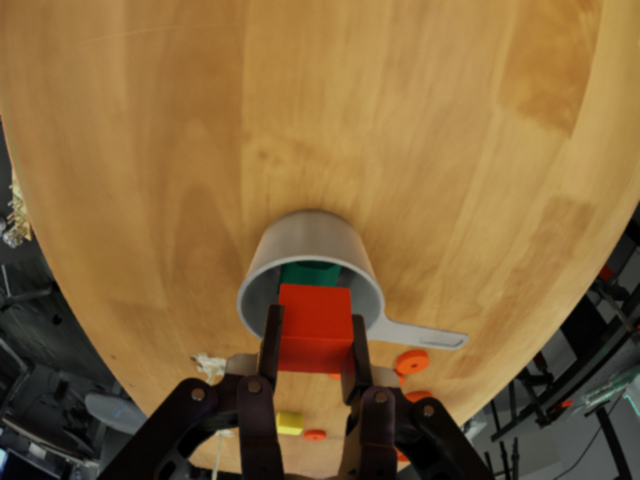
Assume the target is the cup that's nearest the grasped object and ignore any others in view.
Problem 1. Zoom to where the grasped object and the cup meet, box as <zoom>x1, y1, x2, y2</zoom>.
<zoom>160, 130, 430, 400</zoom>
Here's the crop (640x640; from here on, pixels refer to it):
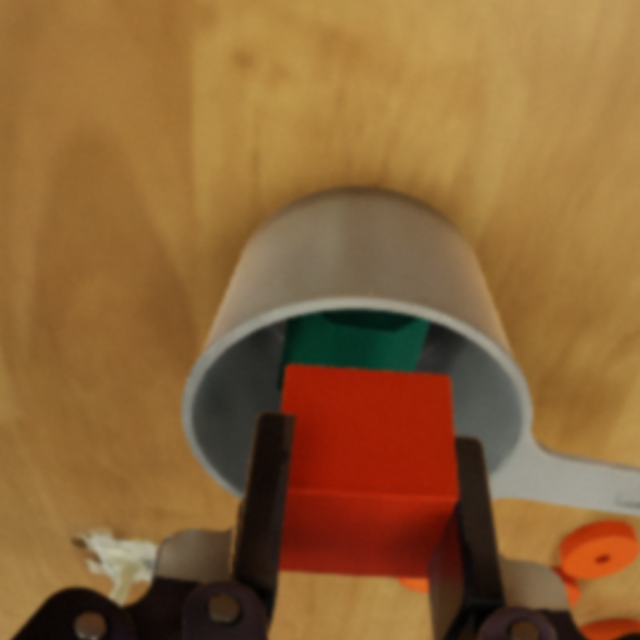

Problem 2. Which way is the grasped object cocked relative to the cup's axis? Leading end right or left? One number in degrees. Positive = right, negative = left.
0

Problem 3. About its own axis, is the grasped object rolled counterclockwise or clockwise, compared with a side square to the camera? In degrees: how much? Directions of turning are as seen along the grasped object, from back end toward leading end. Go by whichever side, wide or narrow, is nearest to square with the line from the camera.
Clockwise, 4°

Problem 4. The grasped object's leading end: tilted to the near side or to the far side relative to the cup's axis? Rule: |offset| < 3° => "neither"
neither

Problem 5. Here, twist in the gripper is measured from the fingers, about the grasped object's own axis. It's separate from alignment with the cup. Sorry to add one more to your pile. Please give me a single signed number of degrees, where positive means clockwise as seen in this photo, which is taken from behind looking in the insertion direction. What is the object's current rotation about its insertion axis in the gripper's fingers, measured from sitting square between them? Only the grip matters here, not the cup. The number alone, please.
-5

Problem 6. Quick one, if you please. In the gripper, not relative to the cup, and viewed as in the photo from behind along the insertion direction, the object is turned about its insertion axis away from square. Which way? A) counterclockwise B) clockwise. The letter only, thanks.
A

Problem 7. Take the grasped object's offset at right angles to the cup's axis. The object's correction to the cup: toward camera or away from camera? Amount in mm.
Away from camera, 20.2 mm.

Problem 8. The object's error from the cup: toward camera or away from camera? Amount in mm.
Toward camera, 20.2 mm.

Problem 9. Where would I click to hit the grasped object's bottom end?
x=362, y=413

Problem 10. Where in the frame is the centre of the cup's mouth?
x=356, y=436

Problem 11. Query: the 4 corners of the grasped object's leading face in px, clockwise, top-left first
x=285, y=361, x=450, y=372, x=431, y=458, x=283, y=449

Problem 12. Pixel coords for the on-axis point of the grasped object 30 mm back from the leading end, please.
x=361, y=528

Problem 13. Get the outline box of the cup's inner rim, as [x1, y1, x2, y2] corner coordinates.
[192, 310, 520, 526]

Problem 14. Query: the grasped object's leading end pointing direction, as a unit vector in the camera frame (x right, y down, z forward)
[-0.01, -0.57, 0.82]

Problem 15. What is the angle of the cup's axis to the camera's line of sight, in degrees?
49°

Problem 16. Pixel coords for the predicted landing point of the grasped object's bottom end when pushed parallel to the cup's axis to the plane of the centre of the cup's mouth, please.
x=362, y=378

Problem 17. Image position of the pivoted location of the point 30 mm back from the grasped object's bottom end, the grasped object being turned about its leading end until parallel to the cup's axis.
x=362, y=529
